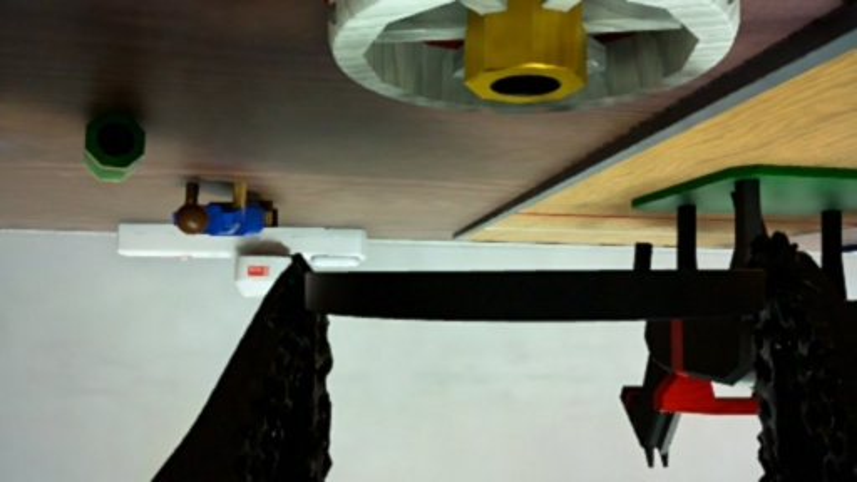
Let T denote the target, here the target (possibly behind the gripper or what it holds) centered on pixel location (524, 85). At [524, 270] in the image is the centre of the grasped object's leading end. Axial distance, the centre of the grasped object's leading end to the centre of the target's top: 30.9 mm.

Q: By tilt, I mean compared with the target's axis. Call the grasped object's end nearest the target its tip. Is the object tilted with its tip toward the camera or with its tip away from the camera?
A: It's tilted 3° with its tip toward the camera.
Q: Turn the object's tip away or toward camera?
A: away
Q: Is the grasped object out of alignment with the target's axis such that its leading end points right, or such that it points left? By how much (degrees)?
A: 1 degree left
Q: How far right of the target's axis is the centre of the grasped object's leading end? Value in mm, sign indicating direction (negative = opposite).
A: 0.0
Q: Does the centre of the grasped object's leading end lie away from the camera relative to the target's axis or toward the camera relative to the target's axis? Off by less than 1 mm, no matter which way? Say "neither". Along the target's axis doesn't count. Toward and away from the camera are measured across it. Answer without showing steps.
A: Away
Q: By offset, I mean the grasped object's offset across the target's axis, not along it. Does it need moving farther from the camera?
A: No.
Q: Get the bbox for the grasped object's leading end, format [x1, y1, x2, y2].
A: [305, 268, 762, 271]
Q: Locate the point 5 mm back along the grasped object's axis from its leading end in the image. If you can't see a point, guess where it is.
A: [524, 300]
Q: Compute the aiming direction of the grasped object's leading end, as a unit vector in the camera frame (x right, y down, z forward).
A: [-0.01, -1.00, 0.04]
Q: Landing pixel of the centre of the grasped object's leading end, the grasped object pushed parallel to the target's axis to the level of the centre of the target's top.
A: [524, 89]
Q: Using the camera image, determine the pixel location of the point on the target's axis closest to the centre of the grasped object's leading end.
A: [524, 269]
